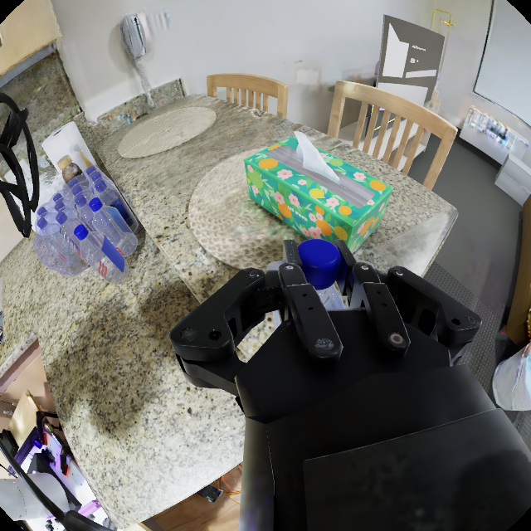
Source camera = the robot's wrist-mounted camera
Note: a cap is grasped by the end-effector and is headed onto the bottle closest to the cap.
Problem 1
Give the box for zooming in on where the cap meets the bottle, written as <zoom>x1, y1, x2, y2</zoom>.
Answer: <zoom>260, 200, 360, 300</zoom>
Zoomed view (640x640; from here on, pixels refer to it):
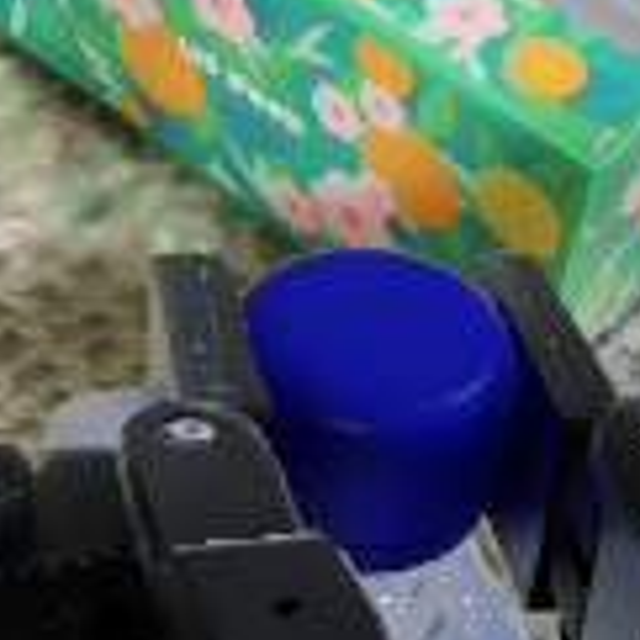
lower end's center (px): [352, 472]
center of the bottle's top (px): [359, 527]
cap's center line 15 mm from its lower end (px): [369, 365]
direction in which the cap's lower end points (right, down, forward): [0.02, 0.72, 0.69]
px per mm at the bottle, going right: 8.9
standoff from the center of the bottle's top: 11.6 mm
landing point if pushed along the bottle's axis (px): [342, 525]
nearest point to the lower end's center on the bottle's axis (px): [370, 474]
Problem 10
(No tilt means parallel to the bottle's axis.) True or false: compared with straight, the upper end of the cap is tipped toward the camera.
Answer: False
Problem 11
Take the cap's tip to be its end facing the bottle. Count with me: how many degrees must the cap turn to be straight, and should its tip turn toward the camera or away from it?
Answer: 14 degrees, away from the camera.
